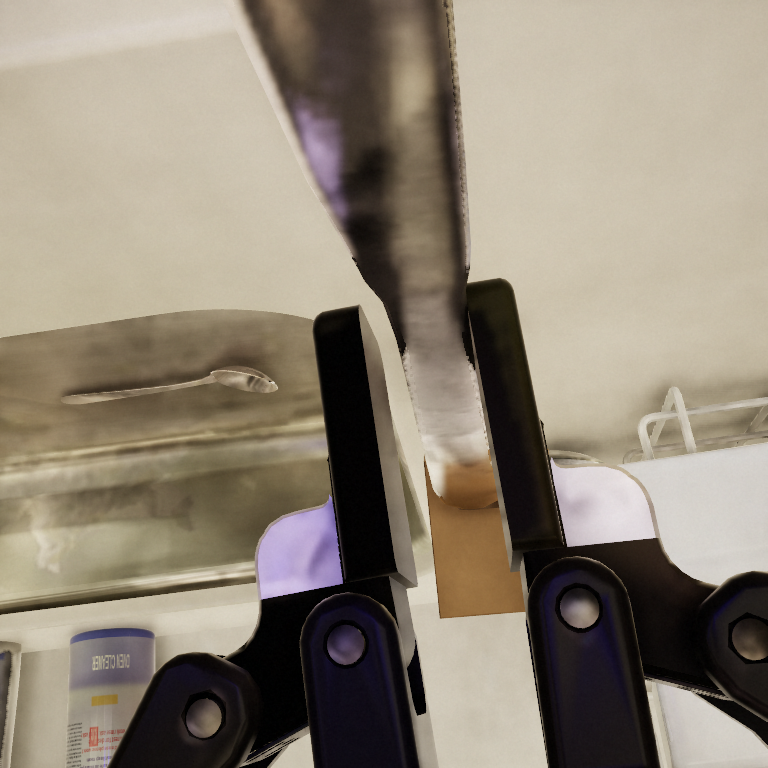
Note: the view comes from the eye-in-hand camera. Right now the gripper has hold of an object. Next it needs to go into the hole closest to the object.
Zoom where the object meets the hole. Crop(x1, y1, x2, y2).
crop(340, 340, 710, 710)
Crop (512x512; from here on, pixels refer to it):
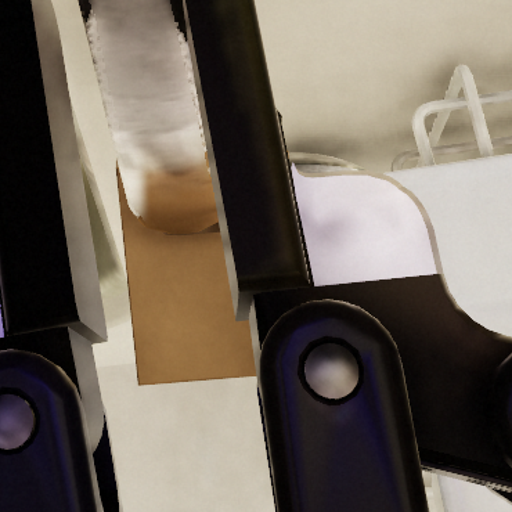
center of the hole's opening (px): [206, 215]
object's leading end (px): [183, 225]
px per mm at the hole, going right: 5.6

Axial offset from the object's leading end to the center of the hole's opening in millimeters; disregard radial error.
Hard to tell when looking along the axis: probably 0 to 10 mm. A side view would help.
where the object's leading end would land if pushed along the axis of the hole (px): [182, 219]

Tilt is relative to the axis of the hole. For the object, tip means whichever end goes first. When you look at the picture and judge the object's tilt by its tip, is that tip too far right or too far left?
The tip is too far right.

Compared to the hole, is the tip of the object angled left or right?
Right.

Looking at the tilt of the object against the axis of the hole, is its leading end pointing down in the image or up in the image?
down

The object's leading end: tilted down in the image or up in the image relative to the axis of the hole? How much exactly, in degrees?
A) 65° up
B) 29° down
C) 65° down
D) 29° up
B

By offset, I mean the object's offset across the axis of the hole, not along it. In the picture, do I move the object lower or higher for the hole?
Move it higher in the picture.

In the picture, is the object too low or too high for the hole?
It's too low in the picture.

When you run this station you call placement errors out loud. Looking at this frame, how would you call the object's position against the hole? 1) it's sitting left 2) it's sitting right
1
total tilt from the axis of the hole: 29°
